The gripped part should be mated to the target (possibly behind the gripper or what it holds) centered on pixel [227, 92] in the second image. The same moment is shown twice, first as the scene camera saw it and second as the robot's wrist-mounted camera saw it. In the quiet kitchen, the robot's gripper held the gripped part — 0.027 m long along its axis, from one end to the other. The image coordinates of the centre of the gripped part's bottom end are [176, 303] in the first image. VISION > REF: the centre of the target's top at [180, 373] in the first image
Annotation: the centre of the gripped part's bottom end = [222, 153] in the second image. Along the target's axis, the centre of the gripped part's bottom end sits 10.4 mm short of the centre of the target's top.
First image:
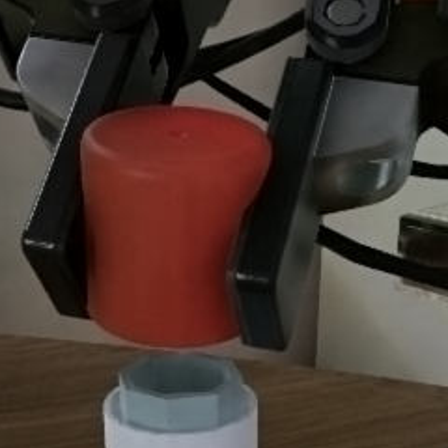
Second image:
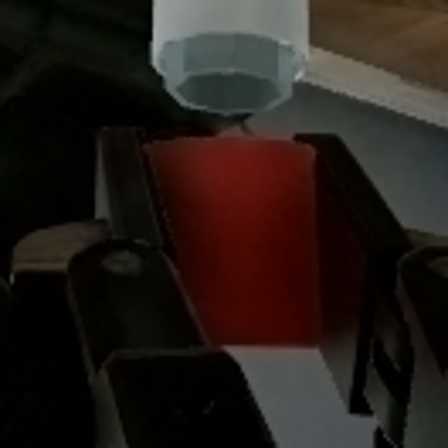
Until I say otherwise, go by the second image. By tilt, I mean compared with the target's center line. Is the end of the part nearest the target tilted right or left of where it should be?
left
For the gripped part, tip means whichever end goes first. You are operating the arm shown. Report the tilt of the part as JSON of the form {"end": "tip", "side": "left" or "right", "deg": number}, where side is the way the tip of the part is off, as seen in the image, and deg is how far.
{"end": "tip", "side": "left", "deg": 3.4}
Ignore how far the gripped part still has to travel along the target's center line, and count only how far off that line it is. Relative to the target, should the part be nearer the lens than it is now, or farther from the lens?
Farther
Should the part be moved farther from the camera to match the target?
Yes
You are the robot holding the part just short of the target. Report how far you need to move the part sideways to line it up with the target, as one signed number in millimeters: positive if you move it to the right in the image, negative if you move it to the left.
+0.6 mm
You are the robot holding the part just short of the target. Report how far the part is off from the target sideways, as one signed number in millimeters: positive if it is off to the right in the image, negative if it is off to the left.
-0.6 mm
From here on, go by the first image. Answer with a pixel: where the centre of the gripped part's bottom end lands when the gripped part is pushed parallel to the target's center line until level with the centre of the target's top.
[178, 367]
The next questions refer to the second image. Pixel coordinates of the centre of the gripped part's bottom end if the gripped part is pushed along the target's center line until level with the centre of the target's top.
[223, 85]
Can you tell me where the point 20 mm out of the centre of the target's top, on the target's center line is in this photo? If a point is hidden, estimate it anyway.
[224, 223]
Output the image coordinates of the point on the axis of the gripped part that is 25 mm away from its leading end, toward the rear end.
[228, 335]
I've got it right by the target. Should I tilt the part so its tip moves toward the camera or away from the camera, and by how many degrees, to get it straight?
Tip away from the camera, 9.6°
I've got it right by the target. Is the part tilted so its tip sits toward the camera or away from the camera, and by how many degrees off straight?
Tip toward the camera, 9.6°
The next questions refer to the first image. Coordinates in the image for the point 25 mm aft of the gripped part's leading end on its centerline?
[177, 143]
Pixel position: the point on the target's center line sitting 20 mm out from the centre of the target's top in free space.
[176, 246]
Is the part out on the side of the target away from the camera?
Yes
